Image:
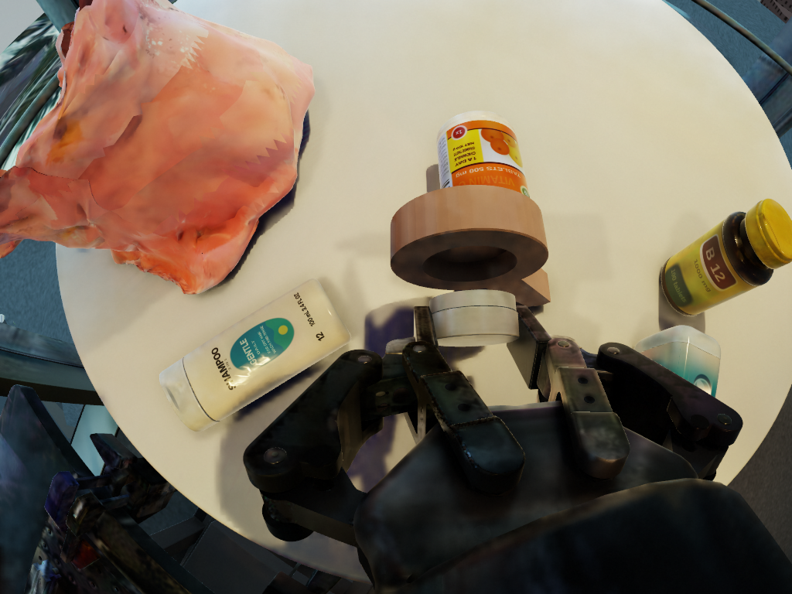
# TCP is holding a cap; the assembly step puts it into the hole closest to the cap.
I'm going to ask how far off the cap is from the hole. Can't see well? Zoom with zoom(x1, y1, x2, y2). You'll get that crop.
zoom(390, 220, 560, 390)
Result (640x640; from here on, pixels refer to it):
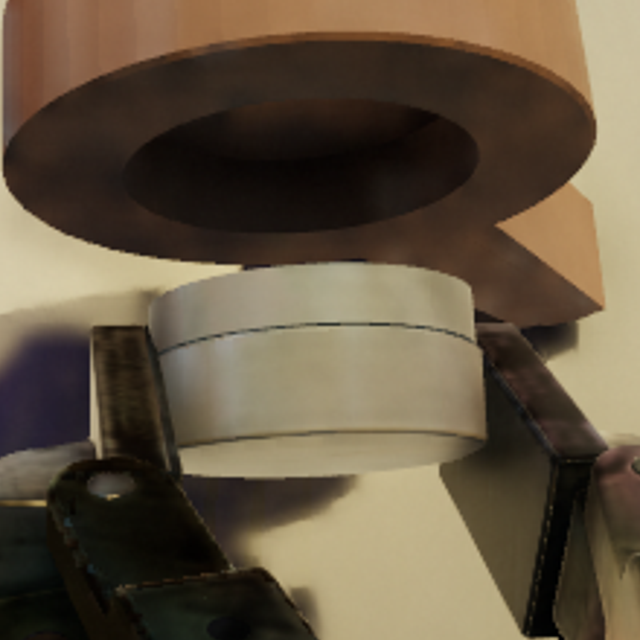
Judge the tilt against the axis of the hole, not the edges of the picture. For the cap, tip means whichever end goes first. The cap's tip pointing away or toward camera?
toward
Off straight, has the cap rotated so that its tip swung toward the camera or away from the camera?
Toward the camera
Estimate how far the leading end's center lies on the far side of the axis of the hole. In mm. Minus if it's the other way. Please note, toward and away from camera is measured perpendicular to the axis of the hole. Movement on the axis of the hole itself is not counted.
0
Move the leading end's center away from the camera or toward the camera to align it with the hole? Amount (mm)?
0 mm
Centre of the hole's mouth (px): [301, 173]
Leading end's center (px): [310, 305]
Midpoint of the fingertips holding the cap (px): [298, 397]
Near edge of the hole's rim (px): [295, 99]
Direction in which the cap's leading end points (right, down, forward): [-0.01, -0.97, 0.24]
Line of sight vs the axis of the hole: 68.5 degrees
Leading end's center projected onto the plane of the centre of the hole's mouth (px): [300, 174]
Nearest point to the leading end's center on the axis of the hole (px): [311, 305]
